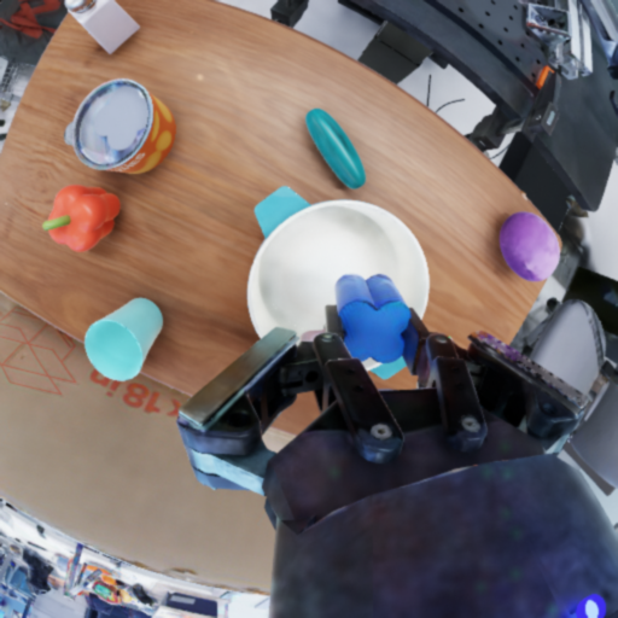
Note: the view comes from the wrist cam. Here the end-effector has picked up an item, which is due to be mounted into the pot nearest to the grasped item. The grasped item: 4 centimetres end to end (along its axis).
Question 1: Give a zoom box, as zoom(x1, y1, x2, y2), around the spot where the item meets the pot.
zoom(110, 130, 420, 440)
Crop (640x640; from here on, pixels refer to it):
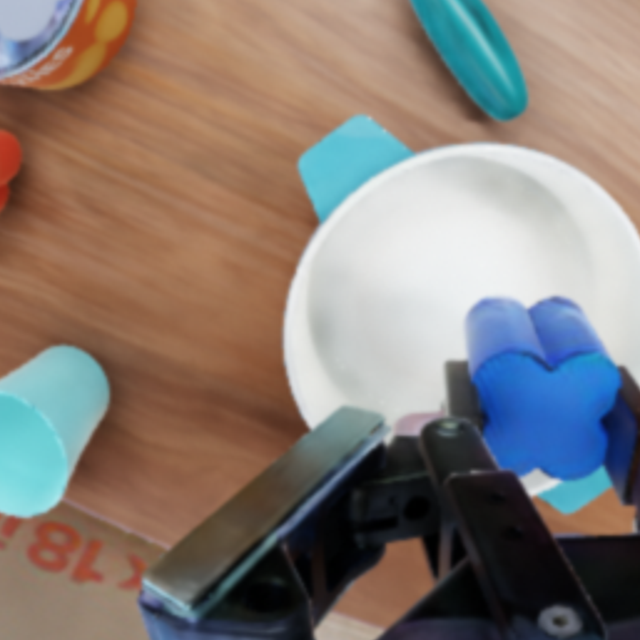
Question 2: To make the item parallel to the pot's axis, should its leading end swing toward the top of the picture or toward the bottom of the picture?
down
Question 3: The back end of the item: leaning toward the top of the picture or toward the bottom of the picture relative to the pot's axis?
down
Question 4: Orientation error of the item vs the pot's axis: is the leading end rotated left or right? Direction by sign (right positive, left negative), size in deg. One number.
+8.2
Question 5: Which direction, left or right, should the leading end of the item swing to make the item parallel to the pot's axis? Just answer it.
left
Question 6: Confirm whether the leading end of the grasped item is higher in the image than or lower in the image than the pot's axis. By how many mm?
higher, 1.1 mm
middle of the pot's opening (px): (483, 343)
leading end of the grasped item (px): (523, 353)
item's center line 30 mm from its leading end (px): (538, 400)
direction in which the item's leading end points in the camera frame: [0.03, -0.43, 0.90]
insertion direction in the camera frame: [-0.12, -0.34, 0.93]
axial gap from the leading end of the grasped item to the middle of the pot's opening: 14.0 mm
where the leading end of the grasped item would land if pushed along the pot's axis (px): (511, 339)
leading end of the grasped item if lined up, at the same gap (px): (493, 357)
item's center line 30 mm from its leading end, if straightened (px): (555, 390)
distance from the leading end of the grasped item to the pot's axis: 9.1 mm
